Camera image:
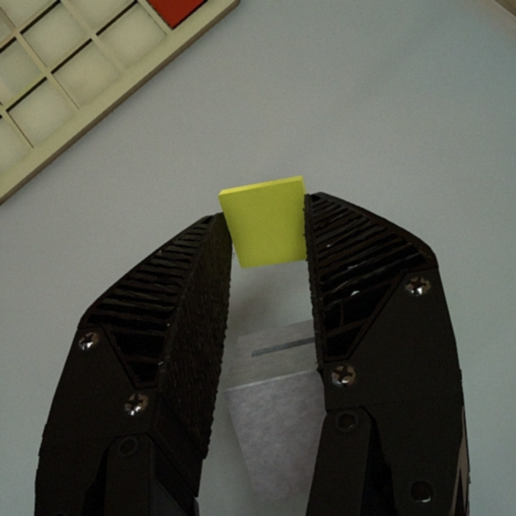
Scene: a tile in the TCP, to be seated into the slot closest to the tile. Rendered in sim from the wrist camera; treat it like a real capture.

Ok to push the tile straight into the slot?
Not yet. Tilt the tile's back end 15° away from the camera, pivoting on its leading end. Turn it 12° counterclockwise, as seen from its back end. Shift the tile 3.4 mm left and 2.6 mm toward the camera. Then push it straight in.
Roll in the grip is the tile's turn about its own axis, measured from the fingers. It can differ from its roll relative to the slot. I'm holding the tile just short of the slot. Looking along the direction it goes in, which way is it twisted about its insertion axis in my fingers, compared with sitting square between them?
Clockwise
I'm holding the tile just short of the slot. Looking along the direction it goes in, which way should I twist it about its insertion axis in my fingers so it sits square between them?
Counterclockwise
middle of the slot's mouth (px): (292, 344)
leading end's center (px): (280, 260)
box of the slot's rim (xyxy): [251, 331, 334, 357]
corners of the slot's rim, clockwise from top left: (252, 351), (333, 331), (334, 337), (251, 357)
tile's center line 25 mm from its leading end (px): (259, 186)
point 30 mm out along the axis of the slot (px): (267, 254)
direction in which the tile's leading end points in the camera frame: [0.26, 0.86, 0.44]
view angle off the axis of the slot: 69°
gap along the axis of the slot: 26.5 mm
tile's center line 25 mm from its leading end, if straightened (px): (258, 181)
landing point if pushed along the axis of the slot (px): (302, 338)
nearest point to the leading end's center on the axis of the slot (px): (270, 265)
